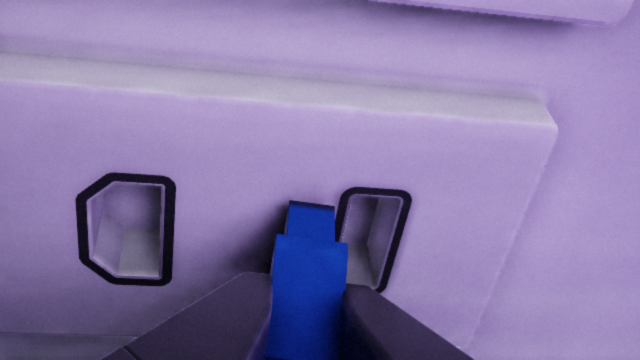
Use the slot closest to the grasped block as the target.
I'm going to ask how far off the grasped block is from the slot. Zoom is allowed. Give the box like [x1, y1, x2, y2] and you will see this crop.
[190, 90, 460, 360]
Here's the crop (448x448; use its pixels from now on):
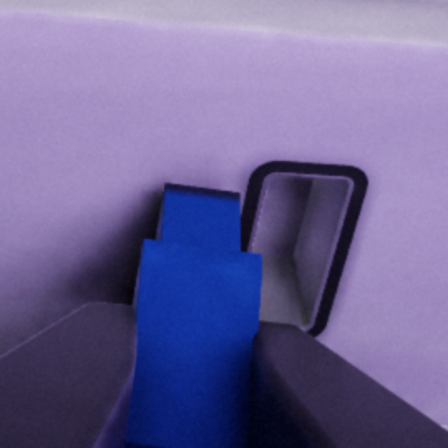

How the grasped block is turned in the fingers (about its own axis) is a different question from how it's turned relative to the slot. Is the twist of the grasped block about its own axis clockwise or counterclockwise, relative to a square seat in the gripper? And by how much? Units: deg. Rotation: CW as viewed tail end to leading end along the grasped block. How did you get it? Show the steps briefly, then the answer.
Across its leading end, its midline runs from [151, 259] to [223, 268]
Square in the fingers, that would run from [151, 260] to [223, 268]
So it's rolled about 1° clockwise
=> clockwise, 1 degree

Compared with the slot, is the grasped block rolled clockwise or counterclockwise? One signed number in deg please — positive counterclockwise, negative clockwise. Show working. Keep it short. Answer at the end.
Across its leading end, its midline runs from [151, 259] to [223, 268]
Matched to the slot, that would run from [151, 259] to [223, 268]
So it's rolled about 0°
=> 0

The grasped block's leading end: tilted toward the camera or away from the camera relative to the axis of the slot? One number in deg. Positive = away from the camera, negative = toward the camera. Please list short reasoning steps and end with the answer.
Leading end at [187, 264]
20 mm back along its center line: [179, 433]
If it were straight, that would be at [205, 437]
The difference has a component of 7.3 px toward the camera
At about 8.08 px/mm, that's 7.3 / 8.08 = 0.9 mm
Its tail end leans asin(0.9 / 20) = 3° that way, so its leading end points away from the camera
=> 3

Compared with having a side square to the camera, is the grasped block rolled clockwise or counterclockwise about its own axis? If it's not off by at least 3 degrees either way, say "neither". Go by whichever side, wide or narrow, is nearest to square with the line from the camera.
clockwise

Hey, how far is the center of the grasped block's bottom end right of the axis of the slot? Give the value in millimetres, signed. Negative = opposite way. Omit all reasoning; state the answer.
-9.6

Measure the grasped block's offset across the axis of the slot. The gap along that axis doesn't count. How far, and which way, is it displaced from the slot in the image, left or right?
9.6 mm left

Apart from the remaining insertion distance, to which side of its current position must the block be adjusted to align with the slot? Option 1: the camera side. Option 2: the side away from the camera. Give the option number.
2

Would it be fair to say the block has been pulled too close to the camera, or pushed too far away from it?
pulled

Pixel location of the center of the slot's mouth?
[289, 256]

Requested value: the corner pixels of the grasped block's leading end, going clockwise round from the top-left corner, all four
[164, 182], [240, 192], [208, 338], [139, 329]

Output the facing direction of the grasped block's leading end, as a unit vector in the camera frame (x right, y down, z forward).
[0.01, -0.59, 0.81]

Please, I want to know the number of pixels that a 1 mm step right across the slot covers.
10.4

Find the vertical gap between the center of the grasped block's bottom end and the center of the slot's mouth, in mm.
2.9 mm

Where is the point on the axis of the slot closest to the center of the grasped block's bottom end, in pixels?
[294, 278]
